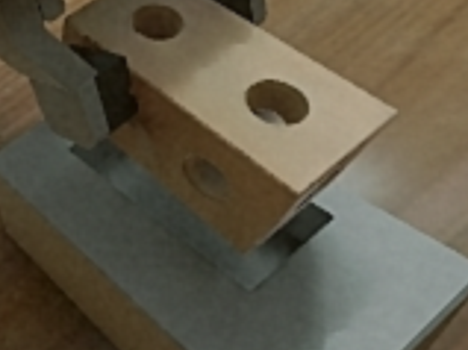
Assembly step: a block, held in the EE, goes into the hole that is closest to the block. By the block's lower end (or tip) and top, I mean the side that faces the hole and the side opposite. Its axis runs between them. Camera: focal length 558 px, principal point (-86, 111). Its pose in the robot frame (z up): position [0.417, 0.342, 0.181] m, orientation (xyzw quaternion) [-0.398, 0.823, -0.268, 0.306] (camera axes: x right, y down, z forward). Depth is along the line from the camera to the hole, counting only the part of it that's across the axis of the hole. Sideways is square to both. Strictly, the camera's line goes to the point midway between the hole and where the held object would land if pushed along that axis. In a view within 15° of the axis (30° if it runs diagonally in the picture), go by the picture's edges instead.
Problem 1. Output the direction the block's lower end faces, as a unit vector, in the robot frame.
[0.22, 0.03, -0.97]
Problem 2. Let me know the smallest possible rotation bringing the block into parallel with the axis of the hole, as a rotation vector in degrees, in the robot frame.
[-2, 13, 0]
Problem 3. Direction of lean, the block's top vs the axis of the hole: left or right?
right
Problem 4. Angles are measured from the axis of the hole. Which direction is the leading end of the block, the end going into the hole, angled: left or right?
left
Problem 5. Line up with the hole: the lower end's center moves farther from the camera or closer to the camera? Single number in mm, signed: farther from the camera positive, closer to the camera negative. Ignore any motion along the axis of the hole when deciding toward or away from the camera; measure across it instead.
-0.9
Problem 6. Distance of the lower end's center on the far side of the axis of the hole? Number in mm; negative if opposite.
0.9
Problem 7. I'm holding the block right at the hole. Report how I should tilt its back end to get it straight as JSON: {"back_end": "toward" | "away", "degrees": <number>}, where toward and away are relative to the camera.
{"back_end": "away", "degrees": 7}
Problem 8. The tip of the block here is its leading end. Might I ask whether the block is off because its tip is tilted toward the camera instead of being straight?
No
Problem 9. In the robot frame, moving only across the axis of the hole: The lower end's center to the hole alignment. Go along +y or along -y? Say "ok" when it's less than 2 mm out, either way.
ok
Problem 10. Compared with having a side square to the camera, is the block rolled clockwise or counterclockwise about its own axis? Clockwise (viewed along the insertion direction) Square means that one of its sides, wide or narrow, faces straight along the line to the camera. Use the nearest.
clockwise
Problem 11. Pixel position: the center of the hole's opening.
(185, 178)
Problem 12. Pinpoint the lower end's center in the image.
(180, 134)
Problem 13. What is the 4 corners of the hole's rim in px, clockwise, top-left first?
(67, 149), (138, 97), (336, 216), (249, 291)
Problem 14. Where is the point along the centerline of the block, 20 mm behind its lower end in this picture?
(200, 87)
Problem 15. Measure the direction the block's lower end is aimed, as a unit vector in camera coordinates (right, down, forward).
[0.15, 0.57, 0.81]
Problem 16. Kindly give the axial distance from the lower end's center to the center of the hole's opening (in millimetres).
17.7
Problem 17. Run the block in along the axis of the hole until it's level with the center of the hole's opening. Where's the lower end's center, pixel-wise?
(178, 175)
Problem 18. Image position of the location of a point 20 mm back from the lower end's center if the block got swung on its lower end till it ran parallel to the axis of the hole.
(182, 78)
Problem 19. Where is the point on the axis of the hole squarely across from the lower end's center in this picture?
(187, 137)
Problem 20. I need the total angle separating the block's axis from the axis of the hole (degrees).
13
